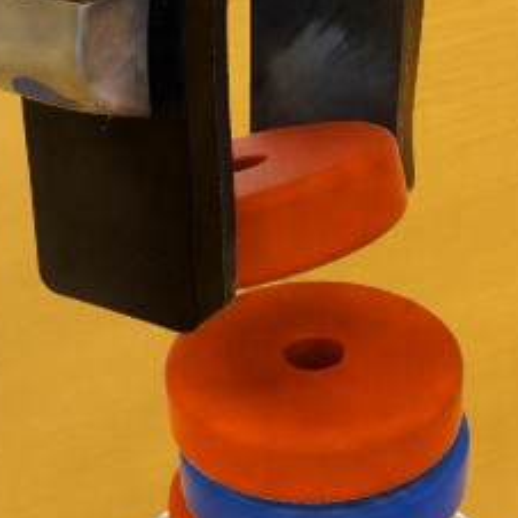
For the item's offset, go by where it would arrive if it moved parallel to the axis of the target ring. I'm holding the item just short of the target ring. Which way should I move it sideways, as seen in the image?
Right.

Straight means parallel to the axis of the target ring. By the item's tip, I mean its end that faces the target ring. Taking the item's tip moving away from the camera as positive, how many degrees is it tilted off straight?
-15°

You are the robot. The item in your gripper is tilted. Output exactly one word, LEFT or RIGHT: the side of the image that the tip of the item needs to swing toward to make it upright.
LEFT
